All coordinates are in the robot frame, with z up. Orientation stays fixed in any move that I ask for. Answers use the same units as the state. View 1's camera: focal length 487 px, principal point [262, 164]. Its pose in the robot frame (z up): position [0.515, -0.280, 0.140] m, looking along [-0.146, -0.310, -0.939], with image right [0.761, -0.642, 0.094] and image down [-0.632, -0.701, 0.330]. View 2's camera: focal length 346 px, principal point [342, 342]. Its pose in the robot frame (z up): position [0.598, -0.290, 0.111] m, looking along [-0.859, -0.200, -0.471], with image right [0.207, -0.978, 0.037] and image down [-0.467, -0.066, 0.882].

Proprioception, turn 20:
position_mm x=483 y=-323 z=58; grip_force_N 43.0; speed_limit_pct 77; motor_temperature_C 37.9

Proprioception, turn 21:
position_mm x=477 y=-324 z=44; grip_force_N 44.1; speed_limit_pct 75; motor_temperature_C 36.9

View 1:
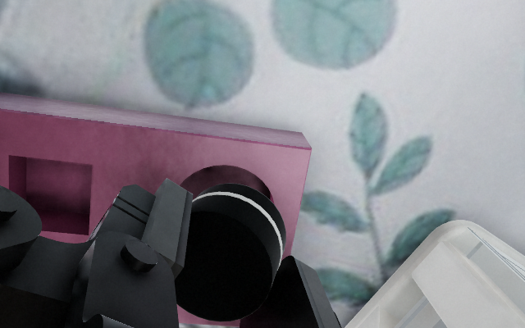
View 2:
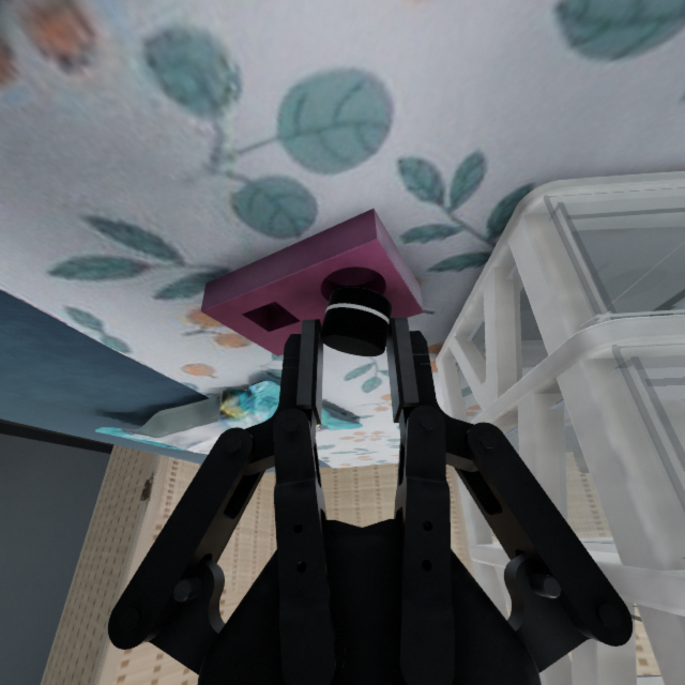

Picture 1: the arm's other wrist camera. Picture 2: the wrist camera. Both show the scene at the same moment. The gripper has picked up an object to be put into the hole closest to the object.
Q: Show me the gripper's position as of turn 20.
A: x=483 y=-323 z=58
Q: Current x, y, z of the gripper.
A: x=477 y=-324 z=44
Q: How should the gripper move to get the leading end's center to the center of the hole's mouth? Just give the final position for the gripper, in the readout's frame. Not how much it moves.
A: x=475 y=-321 z=37
